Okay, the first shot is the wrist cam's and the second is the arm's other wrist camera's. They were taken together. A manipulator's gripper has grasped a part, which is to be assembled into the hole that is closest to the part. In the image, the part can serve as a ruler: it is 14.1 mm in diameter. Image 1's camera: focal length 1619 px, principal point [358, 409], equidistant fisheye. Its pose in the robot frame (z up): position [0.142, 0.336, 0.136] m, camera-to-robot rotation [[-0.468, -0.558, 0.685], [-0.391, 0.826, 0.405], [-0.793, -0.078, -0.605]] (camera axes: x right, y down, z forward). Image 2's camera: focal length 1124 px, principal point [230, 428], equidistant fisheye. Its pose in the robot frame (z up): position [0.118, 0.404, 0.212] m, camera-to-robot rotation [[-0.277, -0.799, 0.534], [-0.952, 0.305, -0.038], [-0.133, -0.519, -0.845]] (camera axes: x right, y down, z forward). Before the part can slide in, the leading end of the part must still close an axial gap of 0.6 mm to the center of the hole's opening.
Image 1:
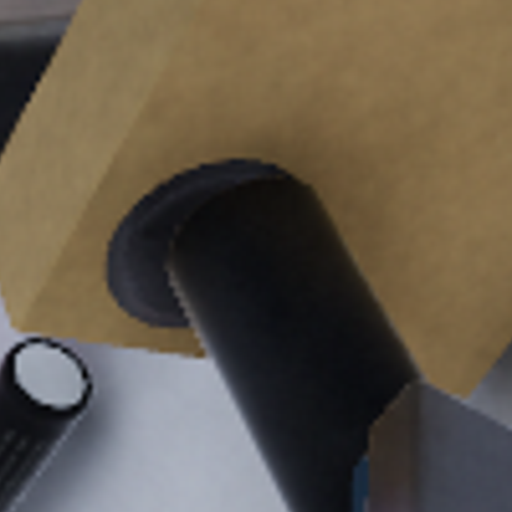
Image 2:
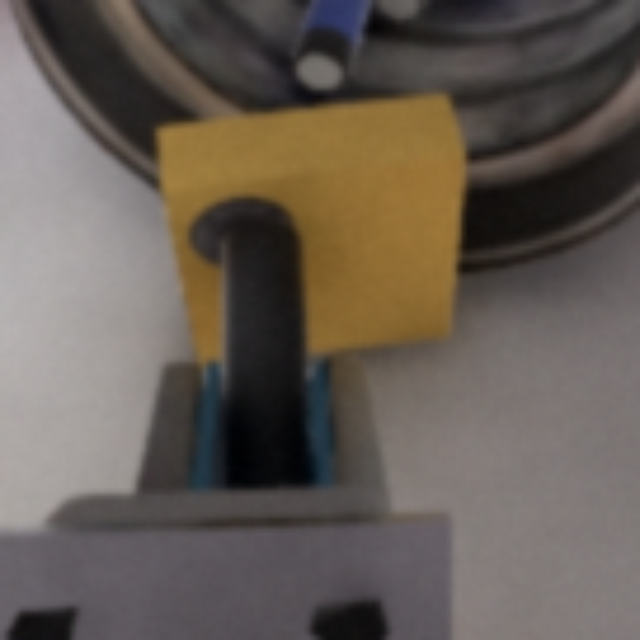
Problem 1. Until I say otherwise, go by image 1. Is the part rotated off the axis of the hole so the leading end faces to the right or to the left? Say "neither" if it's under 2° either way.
neither
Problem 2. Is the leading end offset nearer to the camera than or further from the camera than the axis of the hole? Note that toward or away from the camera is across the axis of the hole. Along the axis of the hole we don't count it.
nearer
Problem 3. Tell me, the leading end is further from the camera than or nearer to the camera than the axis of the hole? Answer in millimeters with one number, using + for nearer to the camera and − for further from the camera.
+2
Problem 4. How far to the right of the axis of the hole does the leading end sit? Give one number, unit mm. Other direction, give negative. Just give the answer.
+3
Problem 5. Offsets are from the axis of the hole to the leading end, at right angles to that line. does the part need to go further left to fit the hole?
yes
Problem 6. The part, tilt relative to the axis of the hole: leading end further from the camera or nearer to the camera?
nearer
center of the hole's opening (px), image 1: [211, 247]
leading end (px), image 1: [237, 221]
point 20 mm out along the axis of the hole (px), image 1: [296, 416]
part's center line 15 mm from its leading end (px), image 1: [311, 358]
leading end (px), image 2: [262, 235]
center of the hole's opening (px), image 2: [242, 234]
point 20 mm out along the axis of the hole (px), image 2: [253, 324]
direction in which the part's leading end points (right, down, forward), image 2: [-0.01, -0.91, 0.42]
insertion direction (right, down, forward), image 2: [-0.08, -0.84, 0.53]
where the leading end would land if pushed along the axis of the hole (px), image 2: [262, 233]
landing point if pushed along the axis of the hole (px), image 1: [235, 217]
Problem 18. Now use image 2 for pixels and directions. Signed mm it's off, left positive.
-3 mm
